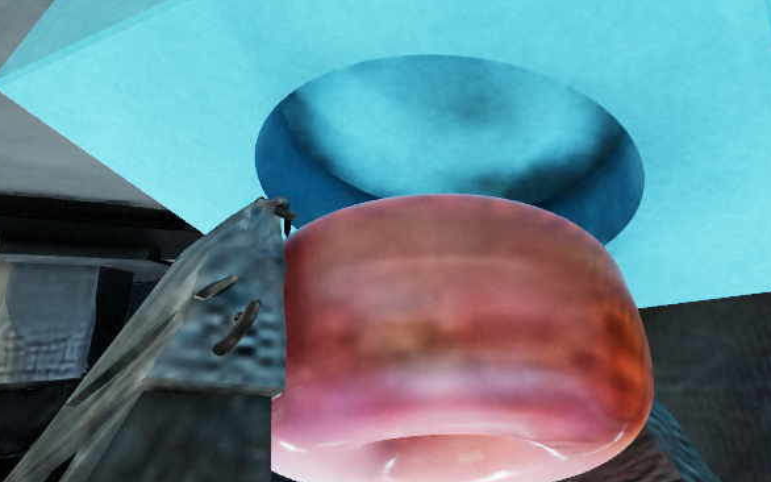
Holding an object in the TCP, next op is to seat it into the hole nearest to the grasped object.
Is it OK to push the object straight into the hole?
Not yet. Tilt the object's tail end 6° left, pivoting on its leading end. Shift the object 6.8 mm to the near side. Then guide it straight in.
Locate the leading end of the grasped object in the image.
(434, 275)
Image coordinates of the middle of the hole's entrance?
(444, 193)
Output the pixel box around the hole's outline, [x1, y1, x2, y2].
[254, 55, 644, 281]
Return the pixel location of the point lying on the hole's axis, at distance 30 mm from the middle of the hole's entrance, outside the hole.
(429, 386)
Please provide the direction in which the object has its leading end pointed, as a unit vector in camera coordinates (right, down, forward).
[-0.02, -0.74, 0.68]
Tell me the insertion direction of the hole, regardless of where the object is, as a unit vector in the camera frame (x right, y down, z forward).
[0.09, -0.73, 0.68]
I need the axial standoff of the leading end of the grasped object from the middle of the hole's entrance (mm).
11.1 mm
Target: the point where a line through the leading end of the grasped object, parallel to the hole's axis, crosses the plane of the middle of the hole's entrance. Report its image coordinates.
(439, 215)
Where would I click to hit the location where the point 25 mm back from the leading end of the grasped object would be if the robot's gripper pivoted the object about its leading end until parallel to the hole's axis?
(419, 451)
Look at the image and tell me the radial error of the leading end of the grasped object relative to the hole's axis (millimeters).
6.8 mm
